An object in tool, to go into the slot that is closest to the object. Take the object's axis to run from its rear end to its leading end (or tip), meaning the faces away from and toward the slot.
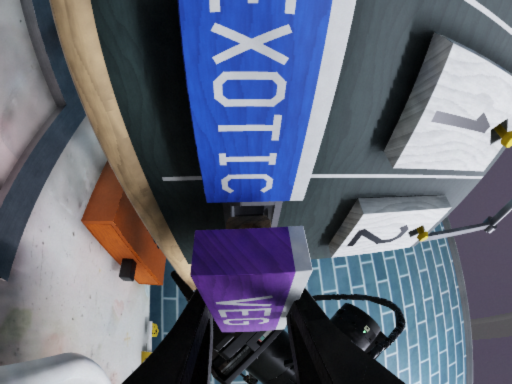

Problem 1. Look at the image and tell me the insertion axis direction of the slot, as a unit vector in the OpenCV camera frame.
[-0.06, -0.79, 0.61]
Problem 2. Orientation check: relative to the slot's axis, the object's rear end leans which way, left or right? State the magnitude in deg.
0°
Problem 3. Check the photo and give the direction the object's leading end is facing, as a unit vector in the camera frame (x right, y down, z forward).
[-0.06, -0.71, 0.71]
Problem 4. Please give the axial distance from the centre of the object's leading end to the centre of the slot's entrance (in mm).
12.6 mm
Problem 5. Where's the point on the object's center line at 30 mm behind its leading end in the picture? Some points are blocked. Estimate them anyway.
(251, 299)
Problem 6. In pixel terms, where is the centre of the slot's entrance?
(251, 228)
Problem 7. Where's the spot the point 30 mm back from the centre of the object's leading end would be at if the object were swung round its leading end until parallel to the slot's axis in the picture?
(252, 301)
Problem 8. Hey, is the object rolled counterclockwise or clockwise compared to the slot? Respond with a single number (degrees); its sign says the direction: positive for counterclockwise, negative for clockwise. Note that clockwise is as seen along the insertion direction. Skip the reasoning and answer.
2
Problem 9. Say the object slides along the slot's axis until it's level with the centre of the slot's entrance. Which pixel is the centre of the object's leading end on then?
(247, 218)
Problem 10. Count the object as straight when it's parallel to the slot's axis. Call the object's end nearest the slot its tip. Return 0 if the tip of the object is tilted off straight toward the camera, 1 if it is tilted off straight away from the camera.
1
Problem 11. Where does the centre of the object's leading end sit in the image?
(248, 240)
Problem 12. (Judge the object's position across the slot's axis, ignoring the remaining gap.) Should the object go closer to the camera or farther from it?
Farther
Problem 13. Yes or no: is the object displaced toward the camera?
Yes
